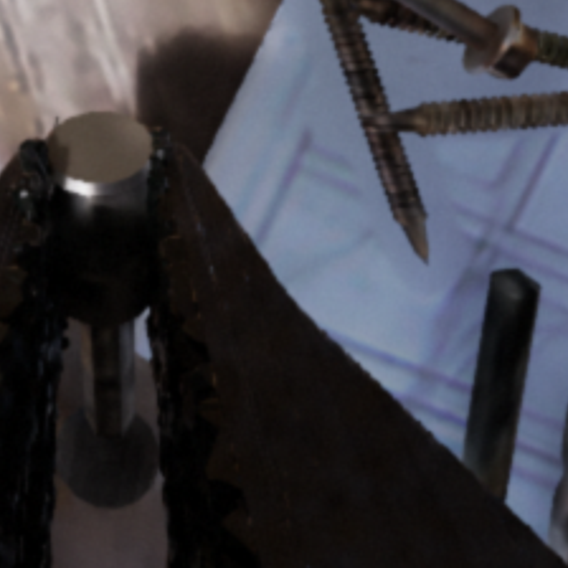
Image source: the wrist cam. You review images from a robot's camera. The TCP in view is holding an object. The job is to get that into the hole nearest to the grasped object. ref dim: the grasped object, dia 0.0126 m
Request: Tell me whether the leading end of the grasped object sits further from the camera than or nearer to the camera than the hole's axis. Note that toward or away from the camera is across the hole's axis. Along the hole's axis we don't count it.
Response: further
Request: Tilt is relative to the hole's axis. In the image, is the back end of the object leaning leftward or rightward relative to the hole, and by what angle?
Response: Leftward, 7°
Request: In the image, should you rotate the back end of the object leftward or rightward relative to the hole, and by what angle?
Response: Rightward, 7°
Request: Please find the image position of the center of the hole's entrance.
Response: [107, 452]
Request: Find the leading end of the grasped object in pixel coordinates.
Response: [110, 419]
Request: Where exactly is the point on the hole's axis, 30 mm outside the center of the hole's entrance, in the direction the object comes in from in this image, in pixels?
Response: [135, 296]
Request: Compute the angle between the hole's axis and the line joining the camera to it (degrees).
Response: 30
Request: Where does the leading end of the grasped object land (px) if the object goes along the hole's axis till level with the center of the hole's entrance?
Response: [109, 427]
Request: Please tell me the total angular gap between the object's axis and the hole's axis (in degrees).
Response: 7
